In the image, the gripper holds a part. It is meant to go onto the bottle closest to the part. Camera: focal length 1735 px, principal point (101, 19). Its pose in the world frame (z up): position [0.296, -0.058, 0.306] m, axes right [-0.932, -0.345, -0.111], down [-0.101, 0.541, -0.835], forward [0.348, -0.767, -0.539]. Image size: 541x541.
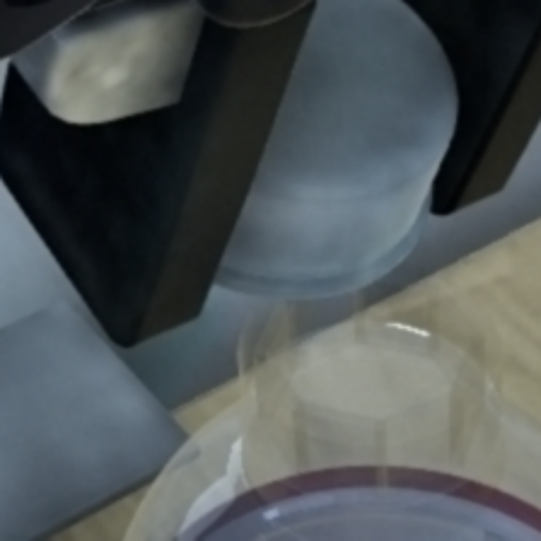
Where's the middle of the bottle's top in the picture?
(368, 345)
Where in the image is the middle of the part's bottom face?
(258, 157)
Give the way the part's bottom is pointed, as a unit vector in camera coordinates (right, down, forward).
[-0.18, 0.70, 0.69]
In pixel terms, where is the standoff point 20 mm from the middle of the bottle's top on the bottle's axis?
(362, 182)
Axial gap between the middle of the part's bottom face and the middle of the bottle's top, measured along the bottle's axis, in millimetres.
30.2 mm
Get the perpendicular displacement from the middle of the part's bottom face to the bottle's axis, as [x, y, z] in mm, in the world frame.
[-5.9, -10.9, 0.0]
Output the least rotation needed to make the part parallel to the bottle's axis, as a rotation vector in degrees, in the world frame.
[5, 20, 0]
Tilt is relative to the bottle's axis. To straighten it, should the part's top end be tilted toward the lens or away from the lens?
Away from the lens, 10.9 degrees.
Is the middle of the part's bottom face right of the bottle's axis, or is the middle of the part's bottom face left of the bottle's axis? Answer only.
left
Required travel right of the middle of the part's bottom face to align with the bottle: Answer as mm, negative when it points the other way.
+8.8
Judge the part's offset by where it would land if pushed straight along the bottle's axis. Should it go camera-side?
No.
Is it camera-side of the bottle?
Yes.
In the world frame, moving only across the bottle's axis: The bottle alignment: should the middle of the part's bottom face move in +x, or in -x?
-x
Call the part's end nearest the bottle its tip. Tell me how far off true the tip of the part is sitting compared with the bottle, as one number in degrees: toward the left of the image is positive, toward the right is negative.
17.5°
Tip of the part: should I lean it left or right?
Right.
